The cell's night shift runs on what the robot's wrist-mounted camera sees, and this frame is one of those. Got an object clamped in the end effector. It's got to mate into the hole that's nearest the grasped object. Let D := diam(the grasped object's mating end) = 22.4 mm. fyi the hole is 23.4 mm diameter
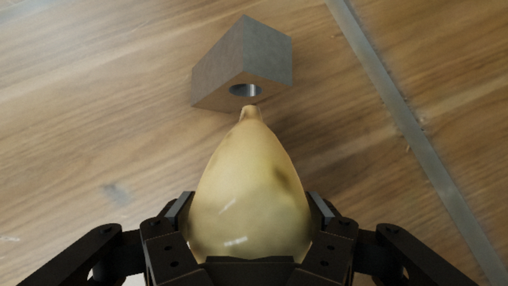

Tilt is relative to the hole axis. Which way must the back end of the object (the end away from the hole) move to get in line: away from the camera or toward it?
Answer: Away from the camera

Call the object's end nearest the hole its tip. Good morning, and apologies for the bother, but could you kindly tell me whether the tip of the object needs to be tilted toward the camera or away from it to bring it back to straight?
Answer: Toward
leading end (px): (251, 107)
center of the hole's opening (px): (245, 90)
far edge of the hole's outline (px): (245, 96)
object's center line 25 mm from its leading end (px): (250, 143)
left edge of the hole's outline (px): (228, 90)
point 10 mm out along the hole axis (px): (245, 104)
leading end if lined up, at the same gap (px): (245, 107)
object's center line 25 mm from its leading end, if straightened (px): (250, 144)
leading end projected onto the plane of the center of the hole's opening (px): (251, 90)
